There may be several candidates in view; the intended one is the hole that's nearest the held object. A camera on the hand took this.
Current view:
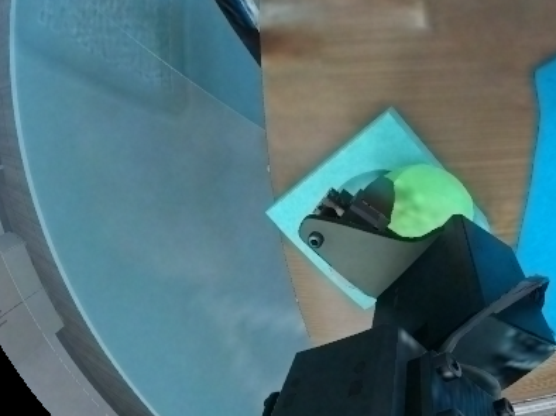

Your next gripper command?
Shift the held object 20.3 mm left and 9.3 mm to the far side. Then guide it straight in.
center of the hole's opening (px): (382, 222)
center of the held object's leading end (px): (417, 215)
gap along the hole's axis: 2.7 mm
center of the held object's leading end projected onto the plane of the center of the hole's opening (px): (417, 213)
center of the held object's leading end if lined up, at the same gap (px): (381, 224)
